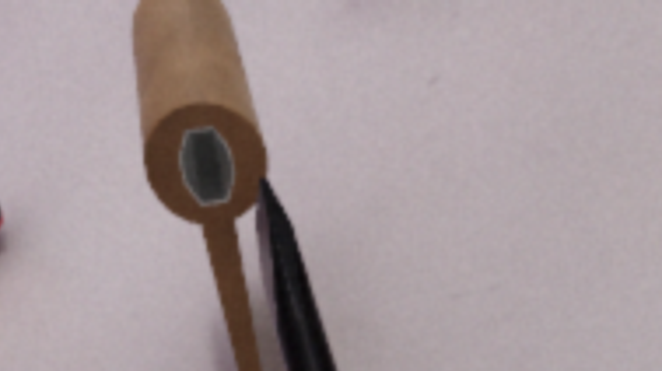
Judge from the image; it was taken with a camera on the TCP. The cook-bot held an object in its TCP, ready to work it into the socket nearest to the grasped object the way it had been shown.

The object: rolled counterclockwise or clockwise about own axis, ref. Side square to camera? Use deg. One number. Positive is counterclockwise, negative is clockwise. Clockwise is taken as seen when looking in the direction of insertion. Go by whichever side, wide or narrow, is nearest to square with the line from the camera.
-22
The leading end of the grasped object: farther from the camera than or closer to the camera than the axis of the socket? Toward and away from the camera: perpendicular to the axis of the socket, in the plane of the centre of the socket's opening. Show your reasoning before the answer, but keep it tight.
Leading end at [260, 199], socket at [207, 167]
Gap along the axis ≈ 27.3 mm
Pushed straight in, it lands at [234, 89]
Its miss has a component of 71.7 px closer to the camera
Scale that way ≈ 8.27 px/mm
Offset = 71.7 / 8.27 = 8.7 mm
So: Closer
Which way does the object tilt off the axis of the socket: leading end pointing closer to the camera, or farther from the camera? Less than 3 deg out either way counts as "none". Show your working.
Leading end at [260, 199]
20 mm back along its center line: [297, 323]
If it were straight, that would be at [287, 305]
The difference has a component of 20.6 px farther from the camera
At about 9.37 px/mm, that's 20.6 / 9.37 = 2.2 mm
Its rear end leans asin(2.2 / 20) = 6° that way, so its leading end points closer to the camera
So: Closer
